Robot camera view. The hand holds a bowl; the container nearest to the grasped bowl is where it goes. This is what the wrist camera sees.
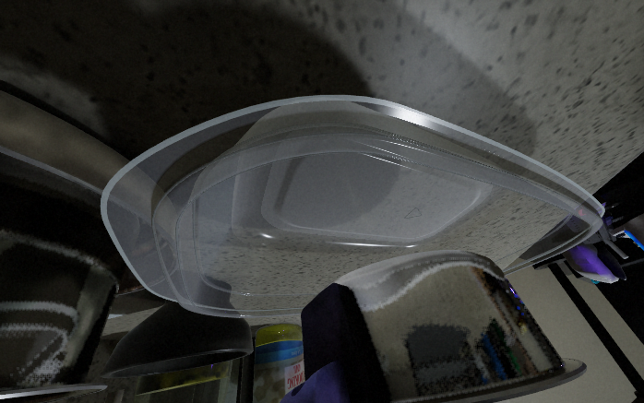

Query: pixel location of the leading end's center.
[397, 287]
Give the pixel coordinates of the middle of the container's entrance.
[411, 275]
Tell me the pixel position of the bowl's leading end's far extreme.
[404, 303]
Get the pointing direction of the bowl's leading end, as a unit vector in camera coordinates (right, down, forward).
[-0.17, -0.81, 0.56]
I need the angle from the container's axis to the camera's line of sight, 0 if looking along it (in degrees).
75.3°
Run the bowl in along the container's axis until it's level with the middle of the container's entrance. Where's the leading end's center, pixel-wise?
[394, 276]
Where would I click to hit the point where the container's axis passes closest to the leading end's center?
[414, 286]
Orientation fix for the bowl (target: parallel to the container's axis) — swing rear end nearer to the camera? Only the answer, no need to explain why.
No
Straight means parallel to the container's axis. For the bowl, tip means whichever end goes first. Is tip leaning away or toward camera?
away
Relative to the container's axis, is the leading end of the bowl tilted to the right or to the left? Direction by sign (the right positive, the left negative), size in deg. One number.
+0.5
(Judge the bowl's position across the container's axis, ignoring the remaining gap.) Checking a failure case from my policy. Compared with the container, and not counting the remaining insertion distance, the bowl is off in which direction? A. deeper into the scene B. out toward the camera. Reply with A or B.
B
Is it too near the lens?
Yes
